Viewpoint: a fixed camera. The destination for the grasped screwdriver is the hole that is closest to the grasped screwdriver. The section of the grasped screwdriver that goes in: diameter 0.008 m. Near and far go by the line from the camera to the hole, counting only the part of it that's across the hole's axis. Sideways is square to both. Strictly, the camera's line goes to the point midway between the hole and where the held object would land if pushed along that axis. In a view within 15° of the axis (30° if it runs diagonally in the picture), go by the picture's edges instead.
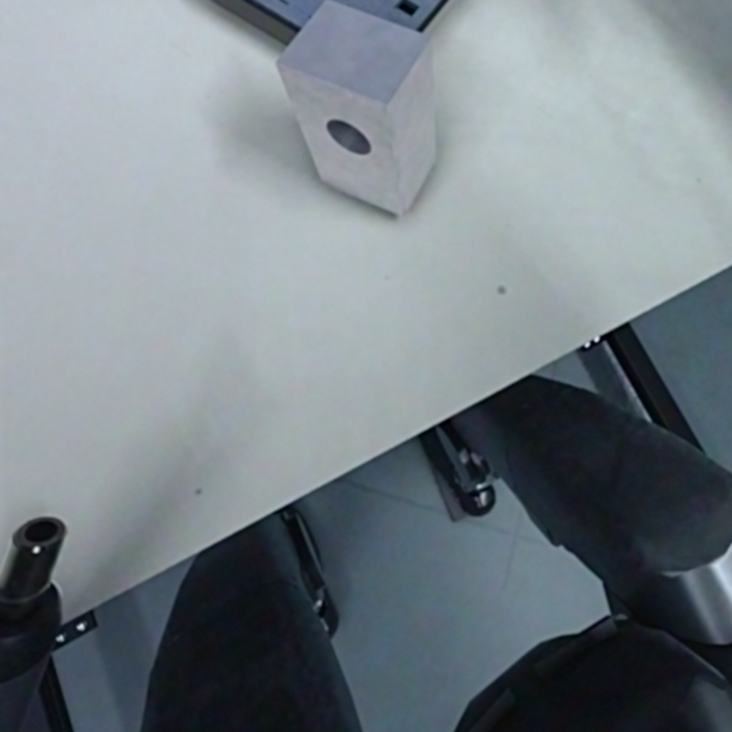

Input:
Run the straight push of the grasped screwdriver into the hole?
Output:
Not yet. Swing the grasped screwdriver's back end 11 deg to the left and 32 deg nearer to the camera, pivoting on its leading end. Move the grasped screwdriver 6 mm to the right and 6 mm further from the camera. Then push it straight in.
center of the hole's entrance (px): [348, 137]
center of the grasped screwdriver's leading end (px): [41, 531]
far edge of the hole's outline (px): [342, 146]
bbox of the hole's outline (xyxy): [326, 119, 371, 155]
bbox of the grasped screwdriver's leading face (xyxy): [12, 514, 68, 549]
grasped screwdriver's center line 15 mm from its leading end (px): [17, 598]
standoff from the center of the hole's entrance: 102 mm
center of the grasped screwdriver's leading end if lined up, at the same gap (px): [84, 533]
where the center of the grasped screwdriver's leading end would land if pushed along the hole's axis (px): [334, 113]
